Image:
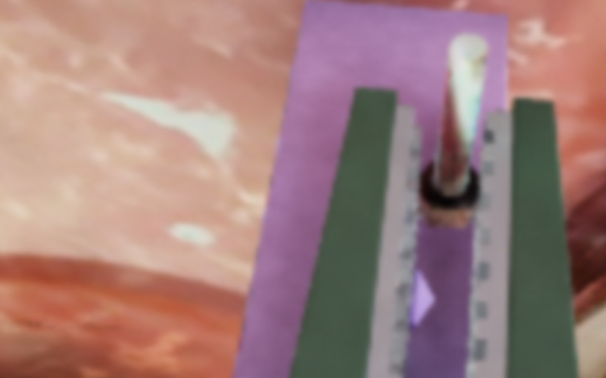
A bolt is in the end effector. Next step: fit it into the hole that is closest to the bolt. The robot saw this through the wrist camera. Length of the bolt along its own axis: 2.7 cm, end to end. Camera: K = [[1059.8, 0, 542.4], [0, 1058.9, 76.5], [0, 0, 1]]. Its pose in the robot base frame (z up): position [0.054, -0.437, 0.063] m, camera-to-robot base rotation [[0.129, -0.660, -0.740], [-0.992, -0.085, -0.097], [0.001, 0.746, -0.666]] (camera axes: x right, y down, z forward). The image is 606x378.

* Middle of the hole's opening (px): (396, 297)
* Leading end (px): (447, 203)
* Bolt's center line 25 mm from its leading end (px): (460, 58)
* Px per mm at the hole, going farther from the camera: 6.6
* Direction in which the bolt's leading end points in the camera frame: [-0.12, 0.71, 0.70]
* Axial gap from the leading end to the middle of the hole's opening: 19.4 mm
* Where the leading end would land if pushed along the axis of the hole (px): (438, 283)
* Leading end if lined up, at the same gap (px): (401, 217)
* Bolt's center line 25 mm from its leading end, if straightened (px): (462, 69)
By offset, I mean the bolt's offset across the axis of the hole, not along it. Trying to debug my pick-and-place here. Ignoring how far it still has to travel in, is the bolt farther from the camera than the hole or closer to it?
Farther
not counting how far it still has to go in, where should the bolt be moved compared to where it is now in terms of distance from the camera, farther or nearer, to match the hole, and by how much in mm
nearer, 2.5 mm
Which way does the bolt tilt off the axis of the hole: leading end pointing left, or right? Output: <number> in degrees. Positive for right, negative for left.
0.6
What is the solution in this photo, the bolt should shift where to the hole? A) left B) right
A
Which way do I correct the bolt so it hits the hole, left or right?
left
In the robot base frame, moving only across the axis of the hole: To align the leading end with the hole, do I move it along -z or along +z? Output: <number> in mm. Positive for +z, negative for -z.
2.5
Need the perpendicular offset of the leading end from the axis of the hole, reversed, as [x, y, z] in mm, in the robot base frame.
[0.0, 5.5, 2.5]
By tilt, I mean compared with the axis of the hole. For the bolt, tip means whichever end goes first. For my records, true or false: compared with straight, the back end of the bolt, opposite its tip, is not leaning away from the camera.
False
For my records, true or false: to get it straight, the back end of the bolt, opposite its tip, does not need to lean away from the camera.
True
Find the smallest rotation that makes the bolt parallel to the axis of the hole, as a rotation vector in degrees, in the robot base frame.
[0, -4, -1]
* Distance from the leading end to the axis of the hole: 6.1 mm
